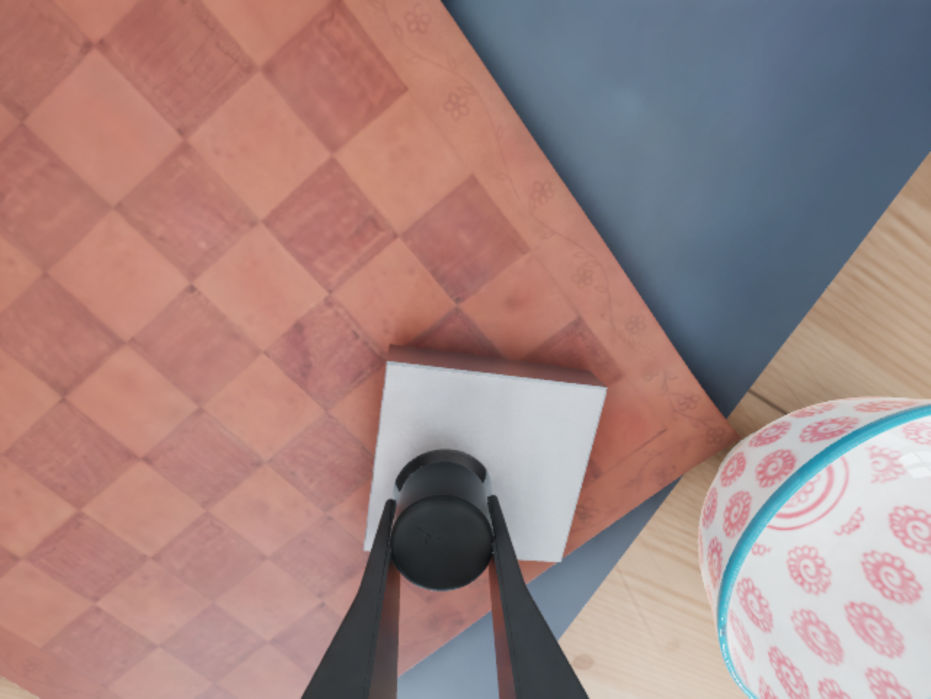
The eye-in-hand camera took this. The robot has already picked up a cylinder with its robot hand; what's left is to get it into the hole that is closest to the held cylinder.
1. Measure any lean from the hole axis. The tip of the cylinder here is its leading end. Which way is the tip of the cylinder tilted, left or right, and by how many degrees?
Right, 4 degrees

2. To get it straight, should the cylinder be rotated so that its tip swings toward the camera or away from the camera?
Toward the camera

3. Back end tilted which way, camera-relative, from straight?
Toward the camera.

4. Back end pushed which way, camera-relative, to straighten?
Away from the camera.
